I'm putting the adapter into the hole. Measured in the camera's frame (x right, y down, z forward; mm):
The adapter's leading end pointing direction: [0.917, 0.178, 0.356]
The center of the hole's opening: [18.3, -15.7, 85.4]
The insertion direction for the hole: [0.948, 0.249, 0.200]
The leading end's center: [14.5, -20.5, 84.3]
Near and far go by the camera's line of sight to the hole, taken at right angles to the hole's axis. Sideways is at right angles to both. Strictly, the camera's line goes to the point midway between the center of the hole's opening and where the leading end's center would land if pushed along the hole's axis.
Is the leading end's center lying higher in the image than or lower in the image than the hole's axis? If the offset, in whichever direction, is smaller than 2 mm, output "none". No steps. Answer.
higher
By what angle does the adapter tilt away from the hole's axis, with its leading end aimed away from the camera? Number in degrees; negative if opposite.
10
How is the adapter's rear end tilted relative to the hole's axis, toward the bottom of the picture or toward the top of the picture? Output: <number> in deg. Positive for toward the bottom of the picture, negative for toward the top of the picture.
1
